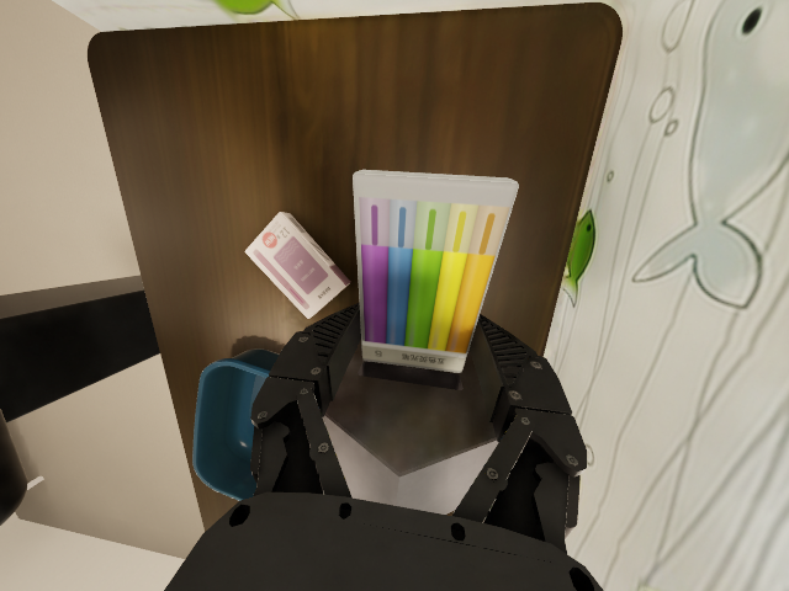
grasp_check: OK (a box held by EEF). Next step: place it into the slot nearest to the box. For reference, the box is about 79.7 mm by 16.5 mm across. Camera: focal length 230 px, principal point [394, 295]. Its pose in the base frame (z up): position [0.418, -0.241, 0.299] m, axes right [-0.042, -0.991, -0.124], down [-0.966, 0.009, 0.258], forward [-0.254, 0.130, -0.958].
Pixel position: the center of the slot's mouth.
[409, 374]
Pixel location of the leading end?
[411, 360]
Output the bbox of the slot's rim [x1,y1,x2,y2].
[356, 360, 463, 391]
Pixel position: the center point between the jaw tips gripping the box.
[416, 316]
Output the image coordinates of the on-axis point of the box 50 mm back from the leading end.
[417, 312]
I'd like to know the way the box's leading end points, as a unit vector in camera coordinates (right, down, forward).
[-0.04, 0.84, 0.55]
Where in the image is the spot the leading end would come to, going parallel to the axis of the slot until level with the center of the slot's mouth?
[410, 375]
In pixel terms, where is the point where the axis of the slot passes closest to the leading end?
[411, 360]
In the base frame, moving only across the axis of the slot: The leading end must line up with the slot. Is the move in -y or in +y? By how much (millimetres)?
+y, 0.2 mm
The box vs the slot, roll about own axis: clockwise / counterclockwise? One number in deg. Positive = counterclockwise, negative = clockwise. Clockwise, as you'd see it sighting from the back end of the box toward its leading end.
1
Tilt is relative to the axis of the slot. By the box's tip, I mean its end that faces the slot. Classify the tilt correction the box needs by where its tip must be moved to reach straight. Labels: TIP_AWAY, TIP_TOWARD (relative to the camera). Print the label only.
TIP_TOWARD
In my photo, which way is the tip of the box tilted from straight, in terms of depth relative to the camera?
Away from the camera
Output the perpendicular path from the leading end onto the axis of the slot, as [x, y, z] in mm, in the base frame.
[0.0, 0.2, -0.7]
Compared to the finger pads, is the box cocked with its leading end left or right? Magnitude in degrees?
left, 1 degree
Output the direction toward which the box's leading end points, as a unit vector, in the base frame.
[-0.95, 0.12, -0.30]
